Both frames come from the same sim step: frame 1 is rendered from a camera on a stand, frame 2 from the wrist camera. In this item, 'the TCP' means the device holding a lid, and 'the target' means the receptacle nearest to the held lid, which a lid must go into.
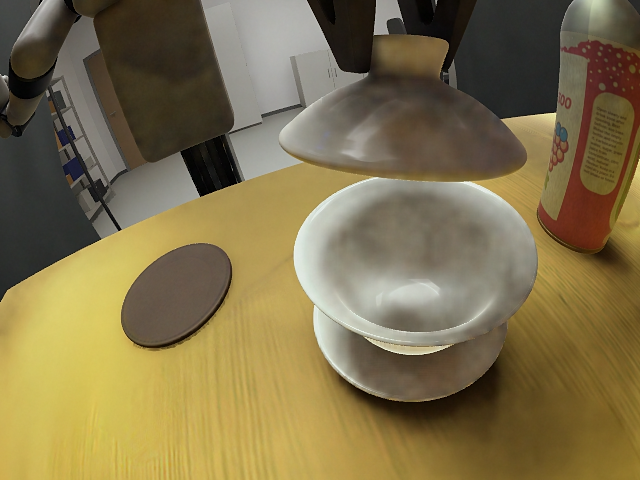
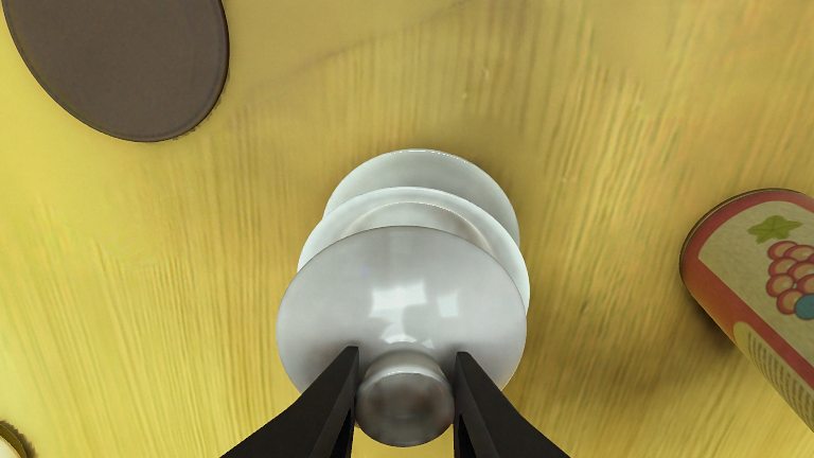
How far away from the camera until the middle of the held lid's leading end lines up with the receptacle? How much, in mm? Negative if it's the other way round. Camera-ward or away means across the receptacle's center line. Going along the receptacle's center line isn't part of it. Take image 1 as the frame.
-6.2
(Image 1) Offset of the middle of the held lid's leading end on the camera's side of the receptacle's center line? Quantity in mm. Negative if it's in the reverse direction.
-6.2
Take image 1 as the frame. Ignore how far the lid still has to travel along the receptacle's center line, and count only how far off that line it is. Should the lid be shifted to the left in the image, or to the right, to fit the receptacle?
It should be shifted to the right.
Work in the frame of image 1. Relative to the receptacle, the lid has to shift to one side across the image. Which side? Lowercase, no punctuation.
right
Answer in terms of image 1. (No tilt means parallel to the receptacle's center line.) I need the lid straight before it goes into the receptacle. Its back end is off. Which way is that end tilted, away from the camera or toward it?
Away from the camera.
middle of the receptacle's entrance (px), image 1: (416, 230)
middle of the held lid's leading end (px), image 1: (403, 132)
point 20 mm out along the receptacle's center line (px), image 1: (417, 180)
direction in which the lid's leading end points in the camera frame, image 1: [0.08, 0.80, 0.59]
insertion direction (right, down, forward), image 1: [0.19, 0.76, 0.63]
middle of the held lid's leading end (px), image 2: (402, 337)
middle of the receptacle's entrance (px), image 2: (409, 297)
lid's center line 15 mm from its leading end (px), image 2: (403, 371)
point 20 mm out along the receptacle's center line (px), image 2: (404, 329)
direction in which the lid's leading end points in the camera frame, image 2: [-0.04, -0.40, 0.92]
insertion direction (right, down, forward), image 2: [0.09, -0.41, 0.91]
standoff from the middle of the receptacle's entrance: 33.3 mm
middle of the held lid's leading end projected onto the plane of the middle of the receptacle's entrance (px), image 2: (411, 280)
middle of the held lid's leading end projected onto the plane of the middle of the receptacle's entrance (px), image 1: (406, 219)
